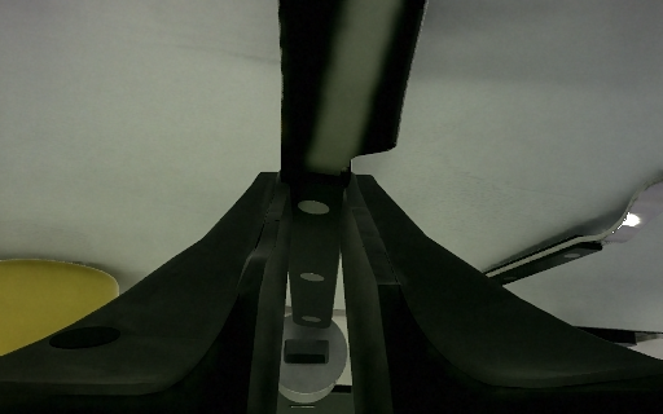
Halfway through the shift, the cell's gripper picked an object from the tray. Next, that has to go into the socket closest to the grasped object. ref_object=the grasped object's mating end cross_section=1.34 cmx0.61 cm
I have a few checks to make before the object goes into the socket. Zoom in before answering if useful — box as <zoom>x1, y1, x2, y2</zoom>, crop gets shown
<zoom>230, 240, 370, 380</zoom>
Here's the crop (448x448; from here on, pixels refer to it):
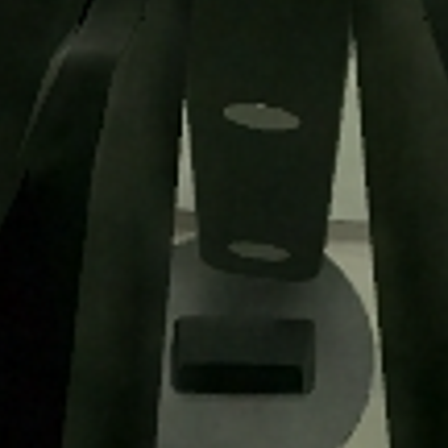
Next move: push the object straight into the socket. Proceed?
No. Tilt the object's back end 3° down in the image, pivoting on its leading end. Twist it 7° counterclockwise, as seen from its back end. Move the object 0.0019 m left and 0.0106 m down in the image. Then slide it straight in.
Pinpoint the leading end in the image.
x=262, y=255
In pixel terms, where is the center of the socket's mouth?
x=243, y=355
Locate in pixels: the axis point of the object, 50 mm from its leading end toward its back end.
x=268, y=116
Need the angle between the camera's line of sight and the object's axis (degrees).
14°
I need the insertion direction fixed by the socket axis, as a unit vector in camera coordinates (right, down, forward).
[-0.05, 0.35, 0.94]
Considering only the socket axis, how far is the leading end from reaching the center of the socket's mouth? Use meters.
Hard to tell when looking along the axis: about 0.0000 to 0.0110 m. A side view would settle it.
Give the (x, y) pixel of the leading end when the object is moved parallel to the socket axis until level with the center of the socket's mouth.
x=262, y=257
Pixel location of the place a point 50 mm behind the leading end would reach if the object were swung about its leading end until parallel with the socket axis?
x=274, y=148
